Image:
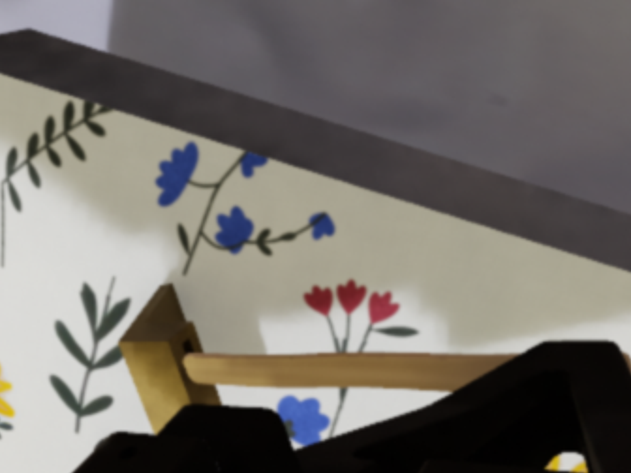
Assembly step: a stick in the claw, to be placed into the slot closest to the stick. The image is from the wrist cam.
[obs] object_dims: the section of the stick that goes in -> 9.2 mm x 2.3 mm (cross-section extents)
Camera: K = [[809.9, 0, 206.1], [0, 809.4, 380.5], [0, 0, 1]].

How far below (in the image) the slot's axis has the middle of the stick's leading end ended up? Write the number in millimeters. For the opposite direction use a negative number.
3.5
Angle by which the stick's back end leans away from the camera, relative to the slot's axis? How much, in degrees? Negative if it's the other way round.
0
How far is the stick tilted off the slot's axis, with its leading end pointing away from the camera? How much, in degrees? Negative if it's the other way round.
0
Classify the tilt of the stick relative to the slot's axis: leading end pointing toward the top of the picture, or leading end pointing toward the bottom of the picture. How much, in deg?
0°
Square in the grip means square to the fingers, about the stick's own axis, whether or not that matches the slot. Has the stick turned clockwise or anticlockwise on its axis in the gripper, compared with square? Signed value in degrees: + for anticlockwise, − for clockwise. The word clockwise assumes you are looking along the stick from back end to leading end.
0
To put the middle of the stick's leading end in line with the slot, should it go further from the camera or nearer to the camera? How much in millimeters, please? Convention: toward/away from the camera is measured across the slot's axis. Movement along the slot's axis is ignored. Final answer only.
16.4 mm further
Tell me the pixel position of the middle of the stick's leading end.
[188, 368]
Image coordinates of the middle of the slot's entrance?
[191, 356]
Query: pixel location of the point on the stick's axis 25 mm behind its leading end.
[260, 369]
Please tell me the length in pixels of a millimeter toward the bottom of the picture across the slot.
3.3
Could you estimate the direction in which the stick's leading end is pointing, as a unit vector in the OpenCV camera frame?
[-0.77, -0.02, 0.64]
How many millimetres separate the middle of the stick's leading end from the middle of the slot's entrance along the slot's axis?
13.3 mm
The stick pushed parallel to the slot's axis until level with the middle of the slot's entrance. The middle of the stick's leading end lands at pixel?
[153, 367]
